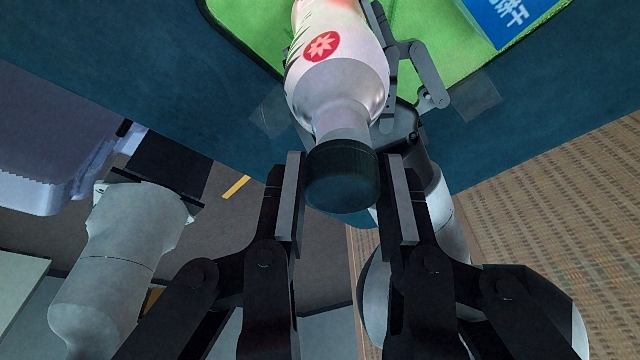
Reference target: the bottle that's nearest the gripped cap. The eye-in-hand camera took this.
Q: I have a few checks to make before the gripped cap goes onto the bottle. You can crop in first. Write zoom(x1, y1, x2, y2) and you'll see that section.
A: zoom(260, 70, 400, 210)
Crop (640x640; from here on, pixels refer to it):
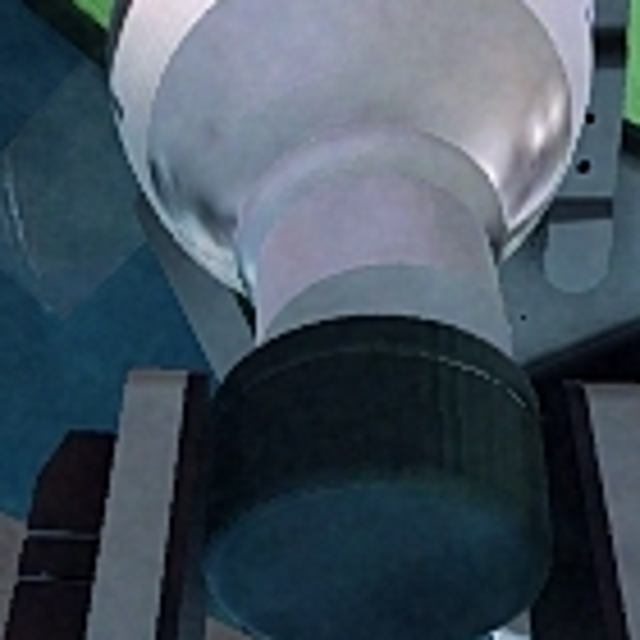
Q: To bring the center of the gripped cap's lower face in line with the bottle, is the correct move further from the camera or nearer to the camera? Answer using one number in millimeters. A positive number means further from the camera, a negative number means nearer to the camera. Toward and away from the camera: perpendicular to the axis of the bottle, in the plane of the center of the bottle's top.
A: 4
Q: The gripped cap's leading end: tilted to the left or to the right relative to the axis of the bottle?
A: Right
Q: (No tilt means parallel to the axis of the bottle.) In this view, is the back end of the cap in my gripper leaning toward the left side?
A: Yes
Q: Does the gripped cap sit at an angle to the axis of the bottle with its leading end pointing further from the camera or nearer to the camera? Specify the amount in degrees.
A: 3° nearer
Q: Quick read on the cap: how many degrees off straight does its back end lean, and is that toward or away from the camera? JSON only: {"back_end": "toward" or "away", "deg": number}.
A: {"back_end": "away", "deg": 3}
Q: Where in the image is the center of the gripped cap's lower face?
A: [372, 428]
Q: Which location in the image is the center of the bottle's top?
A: [383, 366]
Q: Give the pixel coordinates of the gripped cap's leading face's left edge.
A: [210, 439]
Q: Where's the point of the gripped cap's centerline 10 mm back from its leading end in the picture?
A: [373, 512]
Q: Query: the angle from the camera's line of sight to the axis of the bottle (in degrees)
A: 44
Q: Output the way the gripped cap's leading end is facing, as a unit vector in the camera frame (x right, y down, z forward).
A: [0.03, -0.81, 0.58]
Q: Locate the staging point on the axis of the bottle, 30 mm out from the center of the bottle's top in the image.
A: [411, 600]
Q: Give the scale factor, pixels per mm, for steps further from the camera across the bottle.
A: 6.8
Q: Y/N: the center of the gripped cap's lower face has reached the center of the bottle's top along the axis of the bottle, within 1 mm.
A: No
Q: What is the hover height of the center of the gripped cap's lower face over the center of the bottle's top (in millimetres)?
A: 12
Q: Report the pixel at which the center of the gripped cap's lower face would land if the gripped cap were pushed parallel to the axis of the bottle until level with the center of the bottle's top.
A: [363, 342]
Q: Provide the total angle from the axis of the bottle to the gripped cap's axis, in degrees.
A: 5
